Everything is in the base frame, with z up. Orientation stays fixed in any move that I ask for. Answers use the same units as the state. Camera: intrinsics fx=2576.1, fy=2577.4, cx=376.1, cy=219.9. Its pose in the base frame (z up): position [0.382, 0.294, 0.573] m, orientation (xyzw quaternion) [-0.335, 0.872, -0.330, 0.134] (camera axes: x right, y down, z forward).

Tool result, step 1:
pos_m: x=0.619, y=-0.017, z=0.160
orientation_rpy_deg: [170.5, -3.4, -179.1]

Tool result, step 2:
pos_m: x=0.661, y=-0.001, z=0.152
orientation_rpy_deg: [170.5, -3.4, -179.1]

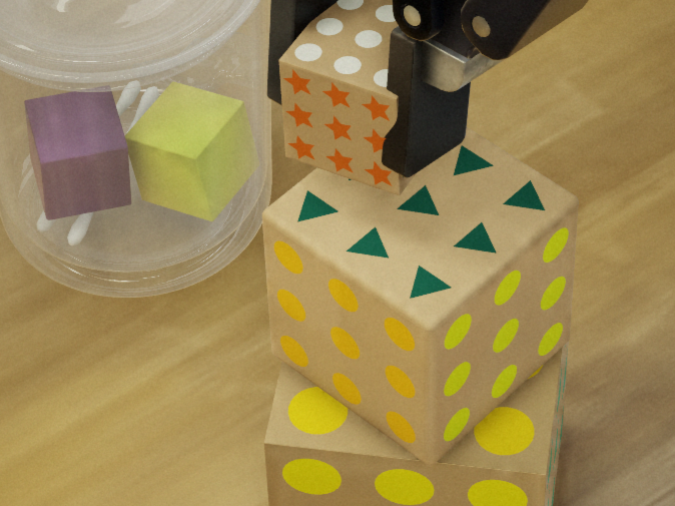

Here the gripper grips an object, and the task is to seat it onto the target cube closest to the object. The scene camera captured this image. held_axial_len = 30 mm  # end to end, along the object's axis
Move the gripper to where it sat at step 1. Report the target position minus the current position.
x=-0.042, y=-0.016, z=0.008

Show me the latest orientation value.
[170.5, -3.4, -179.1]
